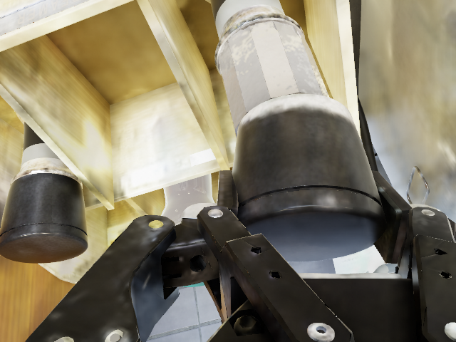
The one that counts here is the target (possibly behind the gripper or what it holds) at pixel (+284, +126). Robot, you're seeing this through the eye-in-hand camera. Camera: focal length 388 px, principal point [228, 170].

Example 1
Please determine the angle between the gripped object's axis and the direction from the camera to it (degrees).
55 degrees
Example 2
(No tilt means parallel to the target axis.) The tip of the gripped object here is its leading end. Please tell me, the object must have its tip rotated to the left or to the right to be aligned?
To the left.
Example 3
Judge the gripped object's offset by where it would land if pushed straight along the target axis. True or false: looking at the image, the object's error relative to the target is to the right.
True
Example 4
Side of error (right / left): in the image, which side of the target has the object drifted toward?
Right
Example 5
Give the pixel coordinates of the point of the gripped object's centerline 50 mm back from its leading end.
[303, 237]
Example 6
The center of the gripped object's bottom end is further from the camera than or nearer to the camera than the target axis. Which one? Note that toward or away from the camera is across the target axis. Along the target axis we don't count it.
nearer
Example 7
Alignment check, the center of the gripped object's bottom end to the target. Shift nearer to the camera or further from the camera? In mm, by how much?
further, 13.3 mm
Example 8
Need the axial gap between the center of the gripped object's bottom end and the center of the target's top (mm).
11.9 mm
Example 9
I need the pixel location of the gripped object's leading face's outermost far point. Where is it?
[302, 157]
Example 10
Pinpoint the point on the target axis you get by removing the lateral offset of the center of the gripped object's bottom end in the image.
[290, 146]
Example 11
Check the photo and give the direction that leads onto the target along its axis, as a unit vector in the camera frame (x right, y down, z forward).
[-0.18, -0.86, 0.48]
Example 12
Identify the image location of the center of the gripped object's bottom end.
[294, 129]
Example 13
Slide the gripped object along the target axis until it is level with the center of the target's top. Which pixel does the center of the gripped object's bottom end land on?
[287, 108]
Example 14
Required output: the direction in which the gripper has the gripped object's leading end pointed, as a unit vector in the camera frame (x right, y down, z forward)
[0.01, -0.87, 0.48]
